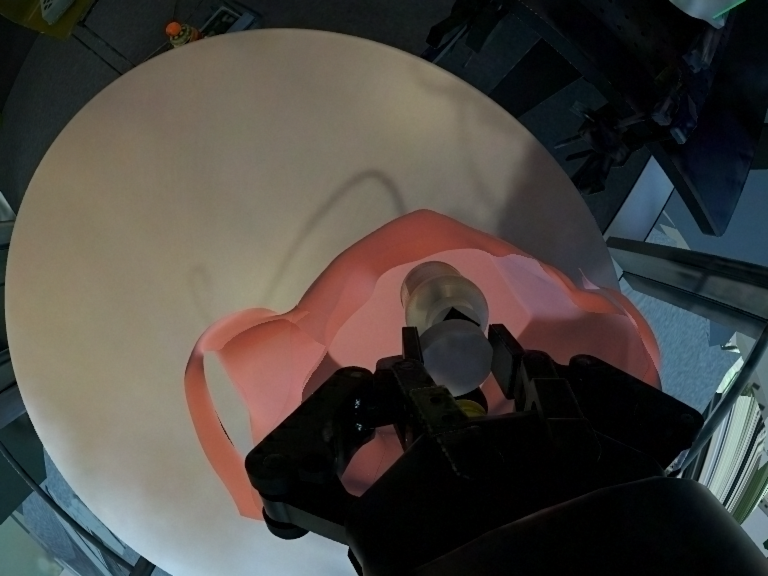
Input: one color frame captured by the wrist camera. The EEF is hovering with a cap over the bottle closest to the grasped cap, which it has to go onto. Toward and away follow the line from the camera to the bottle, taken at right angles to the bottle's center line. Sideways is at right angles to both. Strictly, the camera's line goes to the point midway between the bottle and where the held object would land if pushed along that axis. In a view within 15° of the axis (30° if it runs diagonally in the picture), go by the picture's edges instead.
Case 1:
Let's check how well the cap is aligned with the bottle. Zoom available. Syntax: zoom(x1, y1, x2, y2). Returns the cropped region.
zoom(390, 290, 530, 430)
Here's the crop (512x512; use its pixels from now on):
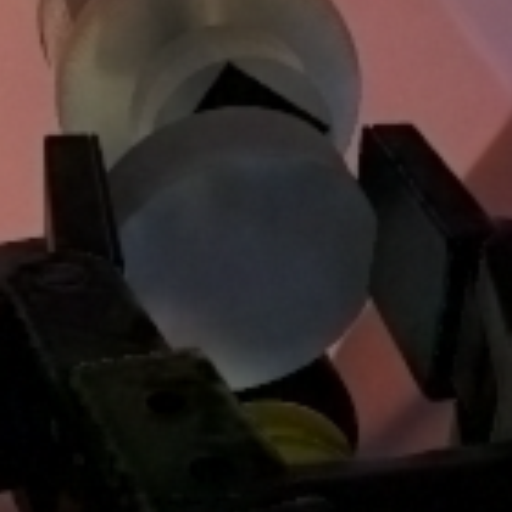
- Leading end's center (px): [220, 229]
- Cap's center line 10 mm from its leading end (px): [238, 272]
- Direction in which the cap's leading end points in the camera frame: [-0.07, -0.40, 0.91]
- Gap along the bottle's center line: 27.3 mm
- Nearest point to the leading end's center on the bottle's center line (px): [283, 215]
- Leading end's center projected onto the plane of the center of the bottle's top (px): [187, 160]
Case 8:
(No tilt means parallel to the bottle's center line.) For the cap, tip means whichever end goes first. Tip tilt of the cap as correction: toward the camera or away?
As correction, the tip should be tilted 11° away from the camera.
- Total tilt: 11 deg
